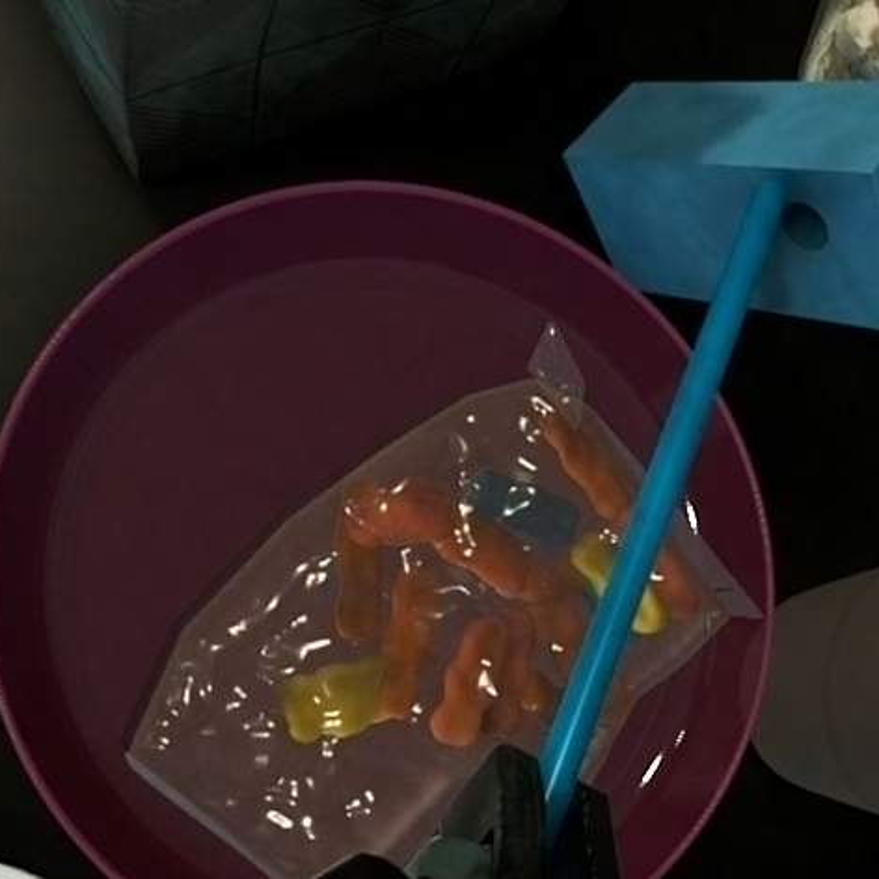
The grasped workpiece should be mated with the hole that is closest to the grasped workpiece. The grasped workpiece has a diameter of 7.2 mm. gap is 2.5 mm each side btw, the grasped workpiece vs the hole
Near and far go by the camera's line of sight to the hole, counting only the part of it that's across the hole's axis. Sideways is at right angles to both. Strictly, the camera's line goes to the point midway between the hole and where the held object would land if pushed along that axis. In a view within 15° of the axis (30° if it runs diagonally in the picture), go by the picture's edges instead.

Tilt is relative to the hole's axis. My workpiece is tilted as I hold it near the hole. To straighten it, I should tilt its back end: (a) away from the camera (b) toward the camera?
a

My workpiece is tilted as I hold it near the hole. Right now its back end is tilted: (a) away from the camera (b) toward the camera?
b

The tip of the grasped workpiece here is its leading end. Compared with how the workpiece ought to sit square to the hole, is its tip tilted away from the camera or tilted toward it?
Away from the camera

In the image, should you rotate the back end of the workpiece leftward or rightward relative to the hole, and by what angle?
Leftward, 17°

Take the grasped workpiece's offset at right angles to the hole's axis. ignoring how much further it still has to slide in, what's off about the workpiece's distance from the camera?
it's too close

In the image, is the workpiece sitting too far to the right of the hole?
No

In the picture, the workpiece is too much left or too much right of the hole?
Too much left
